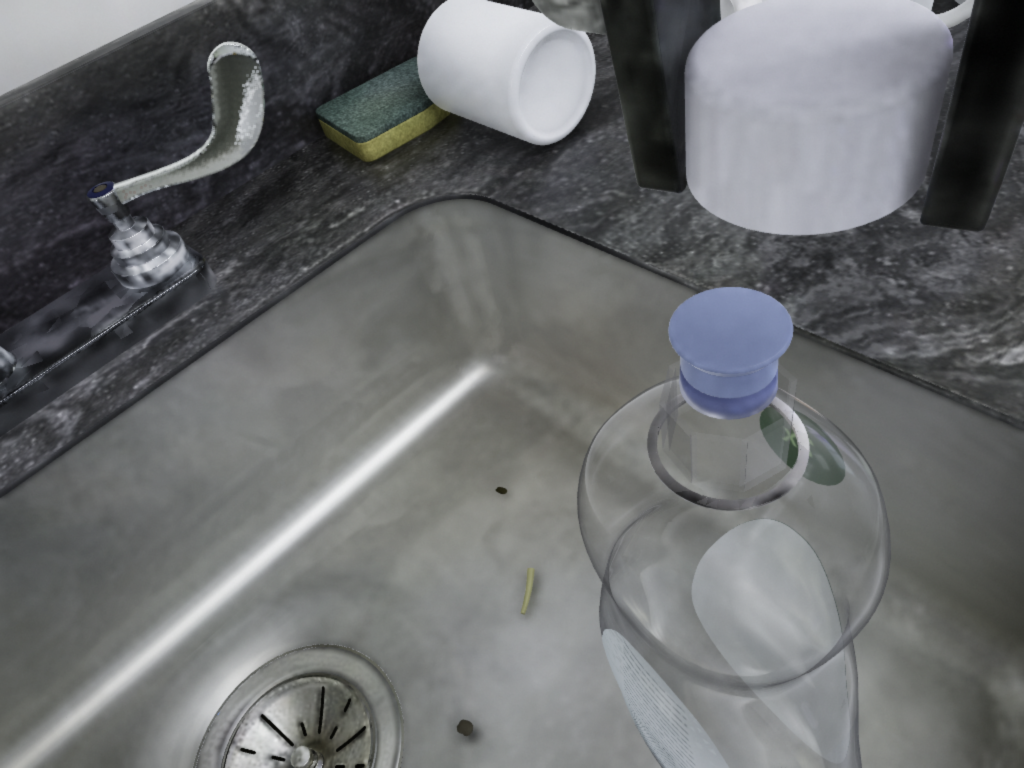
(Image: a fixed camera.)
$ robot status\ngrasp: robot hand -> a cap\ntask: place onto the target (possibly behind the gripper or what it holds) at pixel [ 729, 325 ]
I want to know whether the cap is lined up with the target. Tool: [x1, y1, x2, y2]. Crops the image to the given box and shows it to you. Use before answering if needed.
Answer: [484, 0, 1024, 540]
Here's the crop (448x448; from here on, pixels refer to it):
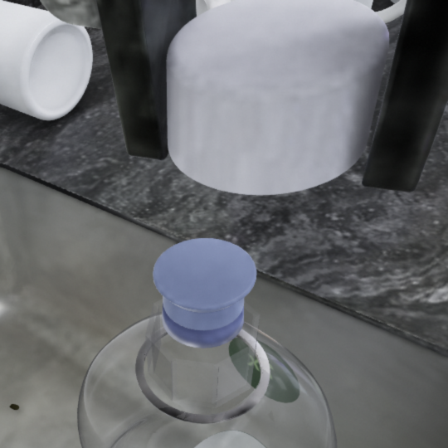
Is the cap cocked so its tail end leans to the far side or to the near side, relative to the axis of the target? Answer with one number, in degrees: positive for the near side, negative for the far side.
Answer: +1
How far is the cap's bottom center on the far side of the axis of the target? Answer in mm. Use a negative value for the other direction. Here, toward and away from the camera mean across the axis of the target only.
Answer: +4.3
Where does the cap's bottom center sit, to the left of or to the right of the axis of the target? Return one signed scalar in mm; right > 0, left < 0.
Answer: +8.9
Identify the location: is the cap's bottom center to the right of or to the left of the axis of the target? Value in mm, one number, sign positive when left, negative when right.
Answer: -8.9
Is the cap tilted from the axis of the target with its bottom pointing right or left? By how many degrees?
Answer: 0°
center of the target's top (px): (203, 270)
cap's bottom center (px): (262, 136)
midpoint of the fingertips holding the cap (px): (264, 136)
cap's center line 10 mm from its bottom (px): (268, 82)
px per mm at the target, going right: 5.0
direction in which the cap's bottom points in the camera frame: [0.21, 0.64, 0.74]
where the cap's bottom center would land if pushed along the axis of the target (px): (249, 257)
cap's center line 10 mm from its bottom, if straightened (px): (268, 82)
